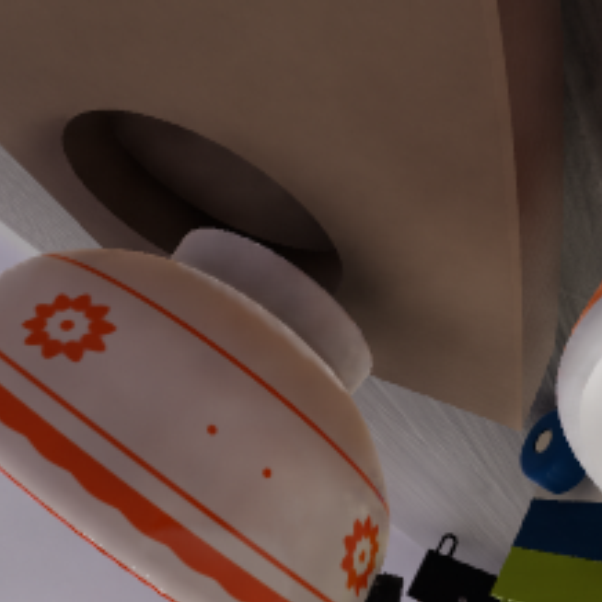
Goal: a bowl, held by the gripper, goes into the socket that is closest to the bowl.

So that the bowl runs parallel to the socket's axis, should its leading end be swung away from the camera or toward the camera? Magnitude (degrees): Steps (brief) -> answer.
If it were straight, the bowl would be seen about 72° from end-on
It's seen about 71° from end-on
Its tail end leans 72 - 71 = 1° toward the camera, so its leading end points away from the camera
Answer: 1° toward
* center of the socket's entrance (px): (197, 215)
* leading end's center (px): (277, 305)
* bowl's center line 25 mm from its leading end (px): (209, 393)
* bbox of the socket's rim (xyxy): [62, 109, 343, 302]
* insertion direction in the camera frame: [0.46, -0.87, 0.16]
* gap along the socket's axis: 9.4 mm
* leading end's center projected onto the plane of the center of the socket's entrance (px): (295, 270)
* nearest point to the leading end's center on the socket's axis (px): (176, 249)
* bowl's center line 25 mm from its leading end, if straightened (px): (224, 403)
